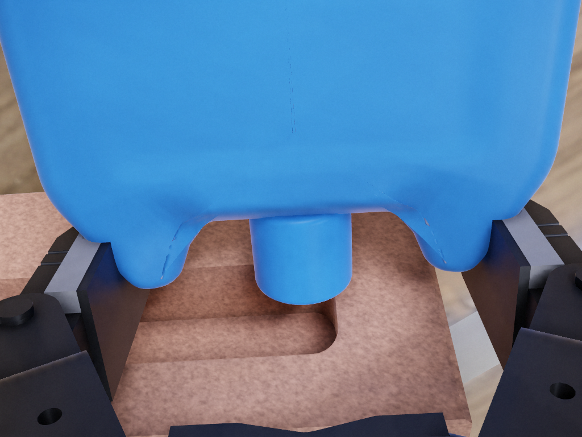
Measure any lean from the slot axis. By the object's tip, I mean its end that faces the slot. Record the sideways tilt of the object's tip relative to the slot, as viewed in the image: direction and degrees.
Left, 3°

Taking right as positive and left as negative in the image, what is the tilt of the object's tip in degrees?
-3°

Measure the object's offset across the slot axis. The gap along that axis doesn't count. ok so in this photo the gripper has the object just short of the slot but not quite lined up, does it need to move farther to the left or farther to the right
farther to the left

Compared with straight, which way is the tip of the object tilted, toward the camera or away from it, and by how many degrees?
Toward the camera, 11°
